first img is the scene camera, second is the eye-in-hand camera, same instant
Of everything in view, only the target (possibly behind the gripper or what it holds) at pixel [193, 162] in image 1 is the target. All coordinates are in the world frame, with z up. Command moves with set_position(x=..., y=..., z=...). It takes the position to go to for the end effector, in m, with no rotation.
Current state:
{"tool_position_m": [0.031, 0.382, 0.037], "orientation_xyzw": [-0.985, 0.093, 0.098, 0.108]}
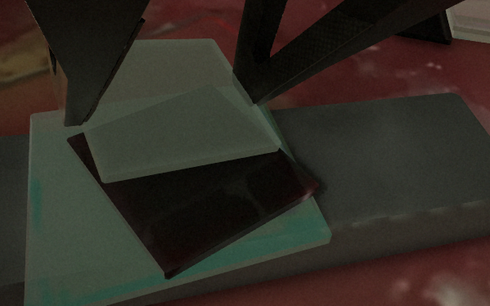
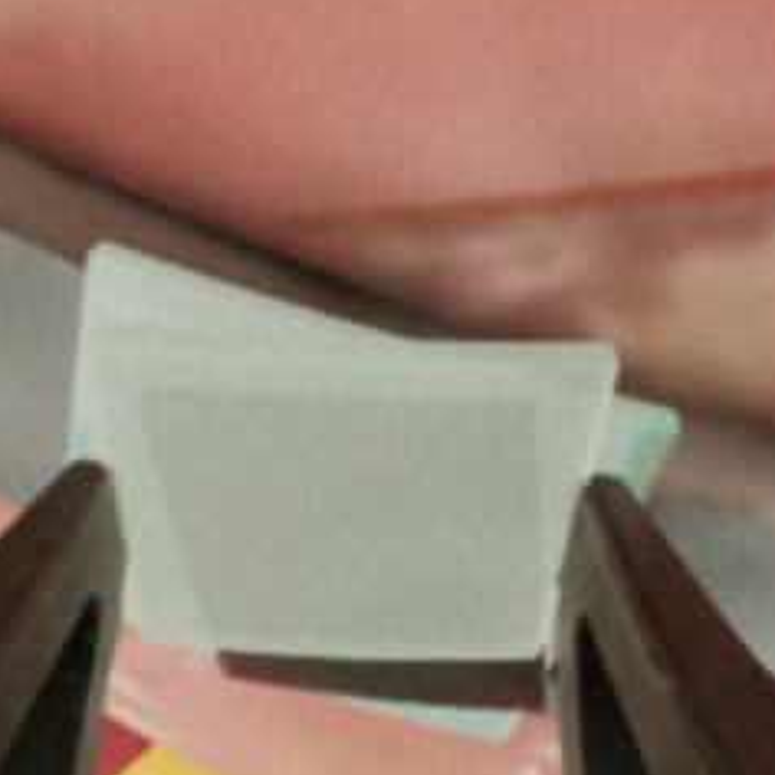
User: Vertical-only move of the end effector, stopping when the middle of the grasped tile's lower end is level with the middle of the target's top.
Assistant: set_position(x=0.031, y=0.382, z=0.029)
